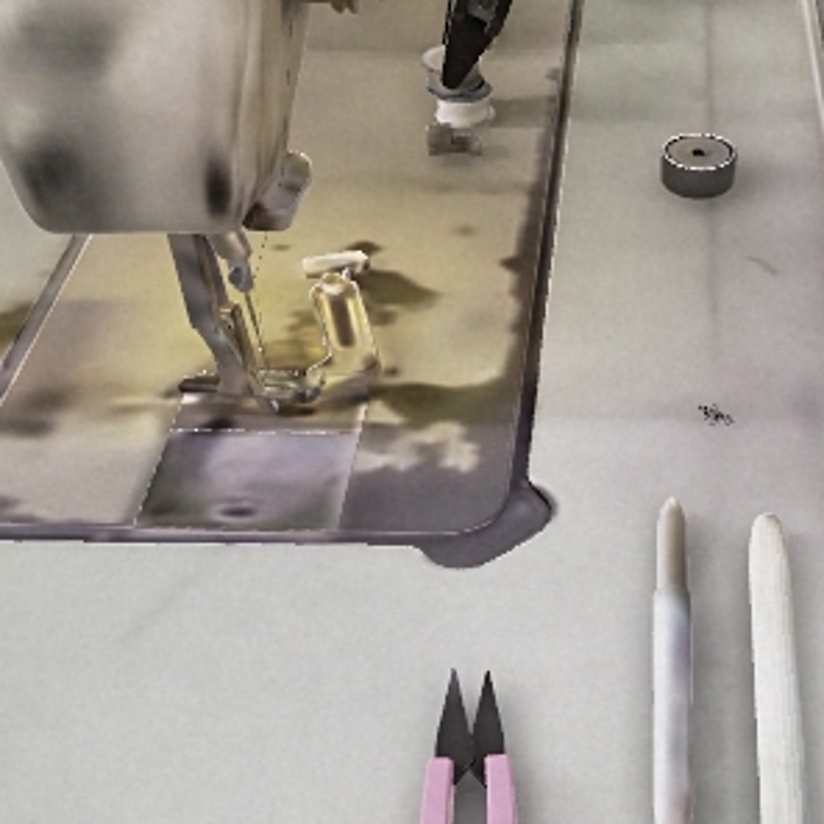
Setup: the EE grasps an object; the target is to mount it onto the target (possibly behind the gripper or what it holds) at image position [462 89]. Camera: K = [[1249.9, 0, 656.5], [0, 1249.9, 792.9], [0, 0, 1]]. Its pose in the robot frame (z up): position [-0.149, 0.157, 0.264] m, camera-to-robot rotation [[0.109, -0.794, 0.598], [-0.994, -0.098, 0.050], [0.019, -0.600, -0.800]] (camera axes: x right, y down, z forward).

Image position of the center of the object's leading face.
x=454, y=83

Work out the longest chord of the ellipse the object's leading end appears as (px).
59

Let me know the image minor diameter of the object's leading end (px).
28

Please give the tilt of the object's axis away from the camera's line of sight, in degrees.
65

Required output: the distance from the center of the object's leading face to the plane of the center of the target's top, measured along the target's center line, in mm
2.0

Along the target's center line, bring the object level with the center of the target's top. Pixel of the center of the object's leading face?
x=455, y=88

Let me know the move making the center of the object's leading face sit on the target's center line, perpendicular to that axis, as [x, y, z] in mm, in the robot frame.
[-0.2, -3.5, 0.0]

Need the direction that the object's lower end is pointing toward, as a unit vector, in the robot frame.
[0.03, -0.03, -1.00]

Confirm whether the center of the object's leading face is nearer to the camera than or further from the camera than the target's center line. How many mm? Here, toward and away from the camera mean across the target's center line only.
Can't tell exactly from this view: somewhere between 7.0 mm nearer and 5.0 mm further. I'd look again from closer, or from another side.

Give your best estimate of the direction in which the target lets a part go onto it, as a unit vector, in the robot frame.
[0.00, 0.00, -1.00]
